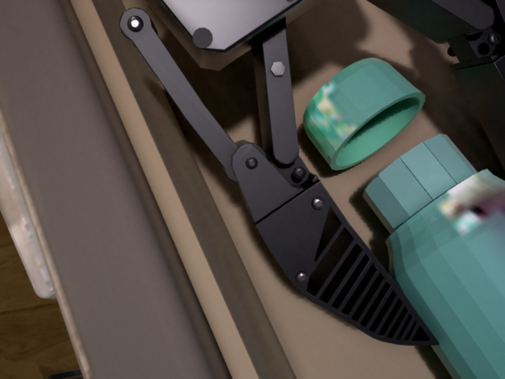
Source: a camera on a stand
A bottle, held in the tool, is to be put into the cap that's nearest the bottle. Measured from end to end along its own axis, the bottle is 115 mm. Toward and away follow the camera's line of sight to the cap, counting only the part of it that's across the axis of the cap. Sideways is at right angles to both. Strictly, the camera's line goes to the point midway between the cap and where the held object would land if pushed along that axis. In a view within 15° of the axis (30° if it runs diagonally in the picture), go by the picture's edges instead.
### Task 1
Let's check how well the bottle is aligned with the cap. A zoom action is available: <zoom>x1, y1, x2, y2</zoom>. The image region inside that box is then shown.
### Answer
<zoom>205, 70, 505, 370</zoom>
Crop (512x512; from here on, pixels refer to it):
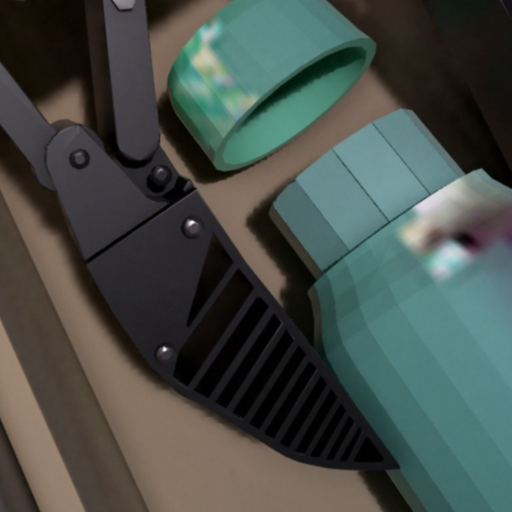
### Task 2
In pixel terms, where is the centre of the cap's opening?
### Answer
(294, 107)
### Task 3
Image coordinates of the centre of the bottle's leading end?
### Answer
(339, 163)
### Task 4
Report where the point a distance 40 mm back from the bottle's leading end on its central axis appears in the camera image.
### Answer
(470, 330)
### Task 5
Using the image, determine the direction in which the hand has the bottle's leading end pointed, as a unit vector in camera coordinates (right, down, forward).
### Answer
[-0.54, -0.79, 0.29]
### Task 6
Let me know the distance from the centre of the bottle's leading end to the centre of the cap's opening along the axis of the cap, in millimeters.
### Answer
14.9 mm
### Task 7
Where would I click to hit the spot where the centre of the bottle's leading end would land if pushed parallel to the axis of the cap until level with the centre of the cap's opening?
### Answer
(293, 108)
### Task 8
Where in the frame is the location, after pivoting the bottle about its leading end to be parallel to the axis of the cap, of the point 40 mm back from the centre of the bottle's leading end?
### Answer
(474, 328)
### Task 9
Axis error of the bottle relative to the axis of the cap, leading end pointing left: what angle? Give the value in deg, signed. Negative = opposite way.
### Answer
-1
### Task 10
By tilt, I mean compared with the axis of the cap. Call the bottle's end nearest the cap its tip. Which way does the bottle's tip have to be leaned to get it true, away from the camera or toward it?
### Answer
Away
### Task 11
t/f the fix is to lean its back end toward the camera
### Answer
true
